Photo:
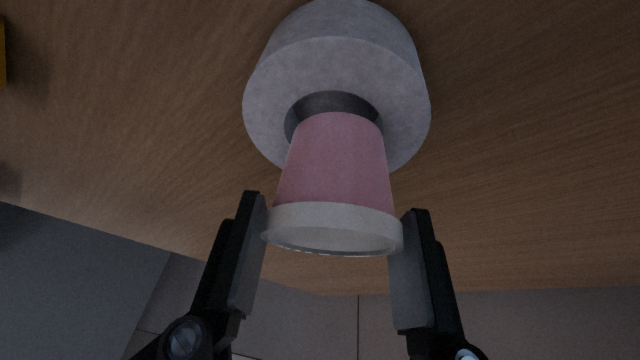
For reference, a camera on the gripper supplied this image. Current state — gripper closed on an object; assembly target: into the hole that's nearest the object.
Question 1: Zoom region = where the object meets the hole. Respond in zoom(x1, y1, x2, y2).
zoom(130, 20, 410, 300)
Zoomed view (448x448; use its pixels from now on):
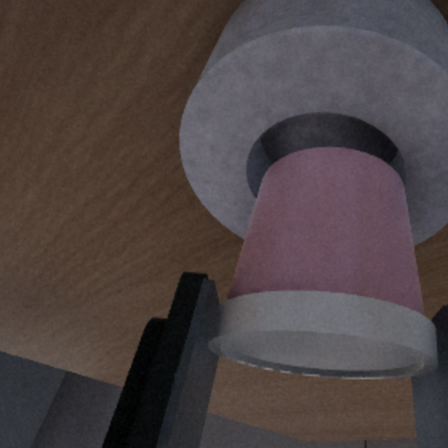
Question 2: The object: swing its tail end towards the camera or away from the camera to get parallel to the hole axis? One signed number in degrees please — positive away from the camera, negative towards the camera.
-9
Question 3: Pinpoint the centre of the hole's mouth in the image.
(324, 183)
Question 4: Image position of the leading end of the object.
(331, 196)
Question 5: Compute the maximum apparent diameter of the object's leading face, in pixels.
144 px
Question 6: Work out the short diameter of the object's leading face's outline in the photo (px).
86 px
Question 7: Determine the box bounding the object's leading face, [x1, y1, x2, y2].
[260, 146, 404, 232]
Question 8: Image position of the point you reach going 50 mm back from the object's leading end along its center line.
(320, 360)
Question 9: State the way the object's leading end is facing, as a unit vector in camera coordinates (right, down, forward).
[0.09, -0.90, 0.44]
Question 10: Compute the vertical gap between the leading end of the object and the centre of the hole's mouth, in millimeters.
5 mm
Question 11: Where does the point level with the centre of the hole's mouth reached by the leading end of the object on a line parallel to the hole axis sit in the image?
(332, 186)
